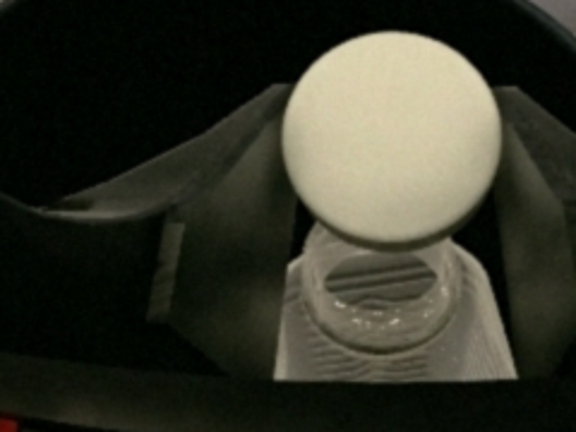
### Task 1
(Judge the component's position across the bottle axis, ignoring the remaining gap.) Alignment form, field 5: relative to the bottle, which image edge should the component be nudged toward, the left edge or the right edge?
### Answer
Left edge
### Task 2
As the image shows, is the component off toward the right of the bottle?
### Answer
Yes
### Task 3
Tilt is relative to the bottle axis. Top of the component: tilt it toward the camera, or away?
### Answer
Away
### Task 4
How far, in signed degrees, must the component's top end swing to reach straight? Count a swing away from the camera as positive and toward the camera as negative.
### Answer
+23°
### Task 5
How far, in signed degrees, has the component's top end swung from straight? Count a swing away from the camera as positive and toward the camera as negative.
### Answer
-23°
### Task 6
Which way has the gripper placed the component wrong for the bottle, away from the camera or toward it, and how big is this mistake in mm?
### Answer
Toward the camera, 1.9 mm.
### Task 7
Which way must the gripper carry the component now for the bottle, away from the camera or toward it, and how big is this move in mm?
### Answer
Away from the camera, 1.9 mm.
